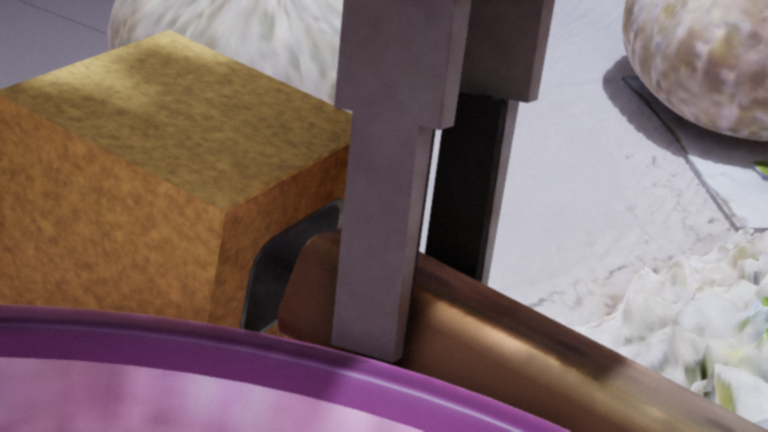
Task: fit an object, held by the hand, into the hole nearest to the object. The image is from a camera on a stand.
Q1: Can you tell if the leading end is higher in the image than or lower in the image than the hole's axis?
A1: Higher

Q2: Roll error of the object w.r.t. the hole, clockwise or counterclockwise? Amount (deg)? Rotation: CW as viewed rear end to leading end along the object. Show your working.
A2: Across its leading end, its midline runs from [301, 321] to [338, 224]
Matched to the hole, that would run from [309, 316] to [330, 228]
So it's rolled about 17° clockwise
Answer: Clockwise, 17°

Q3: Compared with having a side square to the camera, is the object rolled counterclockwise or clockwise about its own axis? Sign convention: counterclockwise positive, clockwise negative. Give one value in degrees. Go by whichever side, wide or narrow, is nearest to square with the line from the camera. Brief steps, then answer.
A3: Across its leading end, its midline runs from [301, 321] to [338, 224]
Square to the camera, that would run from [294, 321] to [344, 225]
So it's rolled about 18° counterclockwise
Answer: 18

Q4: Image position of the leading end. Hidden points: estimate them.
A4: [319, 273]

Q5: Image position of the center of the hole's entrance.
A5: [293, 269]

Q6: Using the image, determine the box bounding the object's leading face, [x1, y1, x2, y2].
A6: [272, 220, 363, 328]

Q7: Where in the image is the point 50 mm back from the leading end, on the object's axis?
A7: [527, 382]

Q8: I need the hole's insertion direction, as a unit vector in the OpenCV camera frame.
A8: [-0.84, -0.41, 0.36]

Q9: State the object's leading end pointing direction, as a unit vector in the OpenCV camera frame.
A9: [-0.84, -0.42, 0.34]

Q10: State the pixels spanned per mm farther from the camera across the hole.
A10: 1.9

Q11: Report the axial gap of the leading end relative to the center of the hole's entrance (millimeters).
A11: 5.1 mm

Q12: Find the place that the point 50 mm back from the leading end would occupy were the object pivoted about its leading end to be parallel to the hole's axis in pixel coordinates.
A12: [527, 381]

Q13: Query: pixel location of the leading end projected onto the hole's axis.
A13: [312, 279]

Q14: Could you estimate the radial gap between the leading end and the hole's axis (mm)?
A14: 2.5 mm
